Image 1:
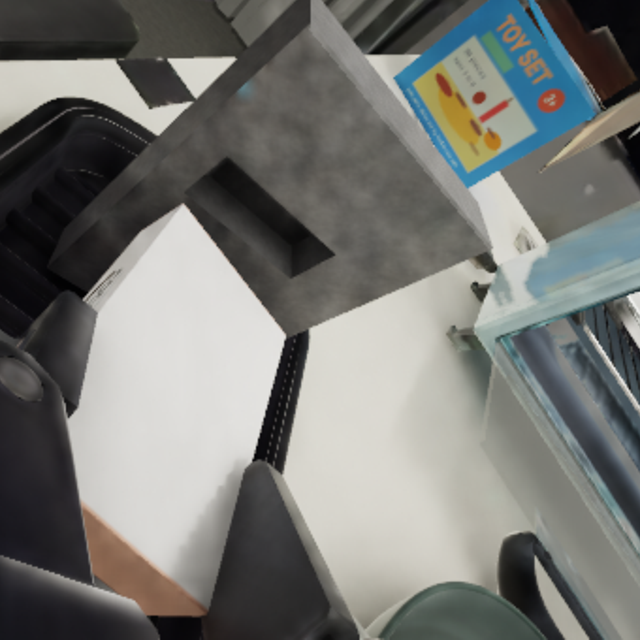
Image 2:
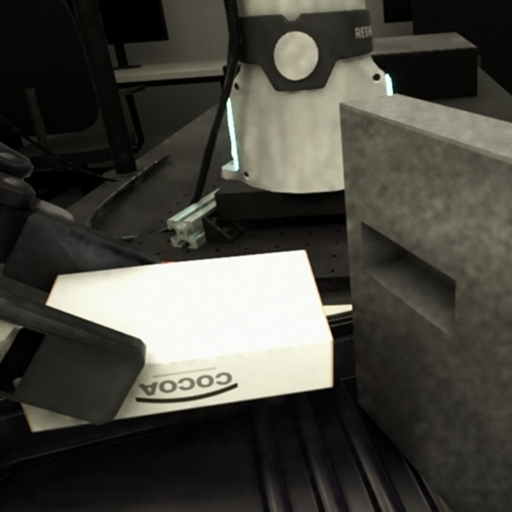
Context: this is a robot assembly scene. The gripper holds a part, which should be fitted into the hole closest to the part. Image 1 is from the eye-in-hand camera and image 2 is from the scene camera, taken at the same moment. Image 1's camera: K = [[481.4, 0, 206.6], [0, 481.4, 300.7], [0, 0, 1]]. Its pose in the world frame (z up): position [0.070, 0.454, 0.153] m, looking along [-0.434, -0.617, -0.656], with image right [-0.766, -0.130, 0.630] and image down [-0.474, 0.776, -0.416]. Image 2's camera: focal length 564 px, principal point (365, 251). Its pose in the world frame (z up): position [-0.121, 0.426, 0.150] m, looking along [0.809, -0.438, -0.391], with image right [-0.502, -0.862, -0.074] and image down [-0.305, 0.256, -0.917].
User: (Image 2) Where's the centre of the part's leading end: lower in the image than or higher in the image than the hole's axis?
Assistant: lower
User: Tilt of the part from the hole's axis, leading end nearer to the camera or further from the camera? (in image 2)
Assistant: nearer
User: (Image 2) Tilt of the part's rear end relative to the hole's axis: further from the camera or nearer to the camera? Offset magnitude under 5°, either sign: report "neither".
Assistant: further
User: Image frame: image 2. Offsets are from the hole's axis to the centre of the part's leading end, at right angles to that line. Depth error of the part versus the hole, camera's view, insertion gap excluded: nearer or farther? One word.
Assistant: farther
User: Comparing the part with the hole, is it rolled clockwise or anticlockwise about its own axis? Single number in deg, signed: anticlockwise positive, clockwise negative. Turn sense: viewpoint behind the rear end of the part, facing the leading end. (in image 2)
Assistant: -5.1
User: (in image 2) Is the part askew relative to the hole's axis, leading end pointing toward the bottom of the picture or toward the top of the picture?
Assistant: down
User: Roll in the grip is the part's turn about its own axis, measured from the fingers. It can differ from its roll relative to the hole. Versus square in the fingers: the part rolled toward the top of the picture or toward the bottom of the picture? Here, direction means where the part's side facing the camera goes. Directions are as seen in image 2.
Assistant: down
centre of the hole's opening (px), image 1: (262, 224)
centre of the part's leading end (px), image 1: (214, 284)
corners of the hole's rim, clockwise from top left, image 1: (183, 192), (227, 156), (336, 254), (290, 278)
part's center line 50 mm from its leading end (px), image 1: (141, 428)
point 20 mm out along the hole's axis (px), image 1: (258, 274)
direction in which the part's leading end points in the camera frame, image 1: [0.30, -0.58, 0.76]
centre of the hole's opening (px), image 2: (403, 274)
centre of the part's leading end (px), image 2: (318, 312)
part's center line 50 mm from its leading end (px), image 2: (136, 334)
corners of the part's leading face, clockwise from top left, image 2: (305, 249), (333, 339), (333, 388), (306, 292)
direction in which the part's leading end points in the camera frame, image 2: [0.97, -0.10, 0.22]
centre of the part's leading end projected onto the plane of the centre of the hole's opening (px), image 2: (389, 288)
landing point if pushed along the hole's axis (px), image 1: (224, 223)
